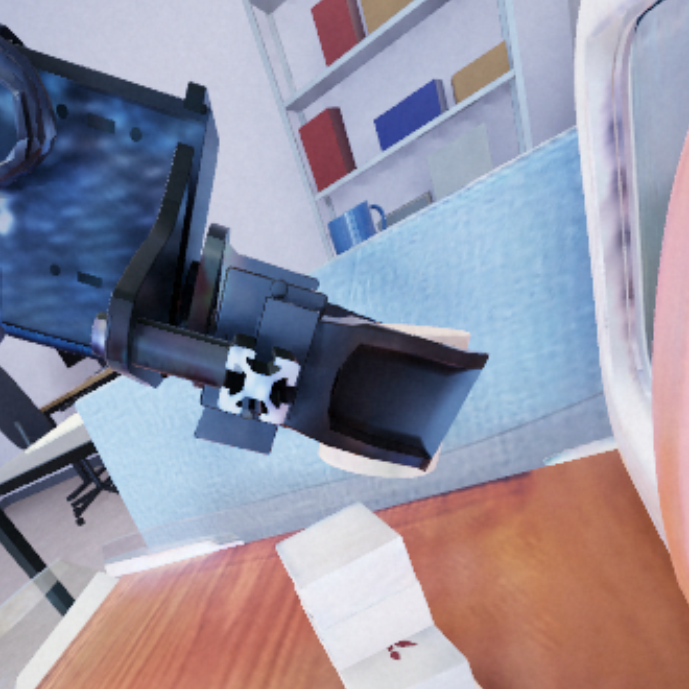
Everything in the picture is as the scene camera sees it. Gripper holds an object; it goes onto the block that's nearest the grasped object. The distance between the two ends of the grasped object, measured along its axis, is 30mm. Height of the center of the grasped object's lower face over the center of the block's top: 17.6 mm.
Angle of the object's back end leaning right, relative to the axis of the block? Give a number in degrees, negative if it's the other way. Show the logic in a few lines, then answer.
Bottom at [375, 458]
20 mm back along its center line: [392, 375]
If it were straight, that would be at [349, 384]
The difference has a component of 44.4 px right
At about 4.55 px/mm, that's 44.4 / 4.55 = 9.8 mm
Its back end leans asin(9.8 / 20) = 29° that way, so its bottom points left
=> 29
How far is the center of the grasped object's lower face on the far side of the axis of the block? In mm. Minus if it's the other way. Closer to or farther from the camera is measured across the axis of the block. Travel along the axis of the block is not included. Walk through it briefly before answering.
Bottom at [375, 458], block at [331, 541]
Gap along the axis ≈ 17.6 mm
Pushed straight on, it lands at [395, 515]
Its miss has a component of 0.4 px towards the camera
Scale that way ≈ 1.7 px/mm
Offset = 0.4 / 1.7 = 0.2 mm
=> -0.2
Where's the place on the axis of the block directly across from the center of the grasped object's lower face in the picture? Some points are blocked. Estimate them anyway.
[308, 488]
